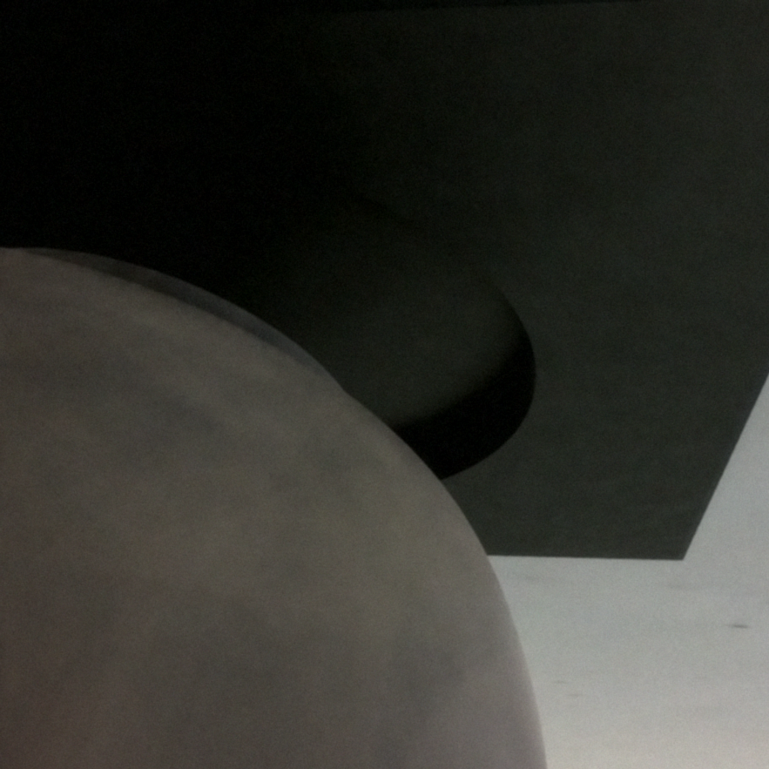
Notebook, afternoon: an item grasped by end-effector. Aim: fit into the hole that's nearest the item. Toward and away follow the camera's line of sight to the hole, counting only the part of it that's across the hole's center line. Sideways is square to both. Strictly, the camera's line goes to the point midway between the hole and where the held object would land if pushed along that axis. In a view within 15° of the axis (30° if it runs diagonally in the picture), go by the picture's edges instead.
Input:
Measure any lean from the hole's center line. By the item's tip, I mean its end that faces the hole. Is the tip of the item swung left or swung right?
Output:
It's swung right.

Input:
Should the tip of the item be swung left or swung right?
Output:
It should be swung left.

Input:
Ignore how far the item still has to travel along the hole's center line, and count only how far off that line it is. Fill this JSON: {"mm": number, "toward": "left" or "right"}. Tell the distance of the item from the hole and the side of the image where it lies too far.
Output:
{"mm": 10.3, "toward": "left"}

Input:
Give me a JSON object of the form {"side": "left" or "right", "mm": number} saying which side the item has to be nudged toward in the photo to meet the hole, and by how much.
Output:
{"side": "right", "mm": 10.3}

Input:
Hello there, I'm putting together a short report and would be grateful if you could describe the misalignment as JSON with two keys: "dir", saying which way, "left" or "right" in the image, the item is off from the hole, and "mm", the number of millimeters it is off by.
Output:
{"dir": "left", "mm": 10.3}

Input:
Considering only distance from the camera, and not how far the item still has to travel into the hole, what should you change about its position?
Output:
Move it farther from the camera

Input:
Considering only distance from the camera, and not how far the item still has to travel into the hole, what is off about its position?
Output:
It is too close to the camera

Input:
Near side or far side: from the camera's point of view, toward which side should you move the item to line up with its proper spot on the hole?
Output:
Far side
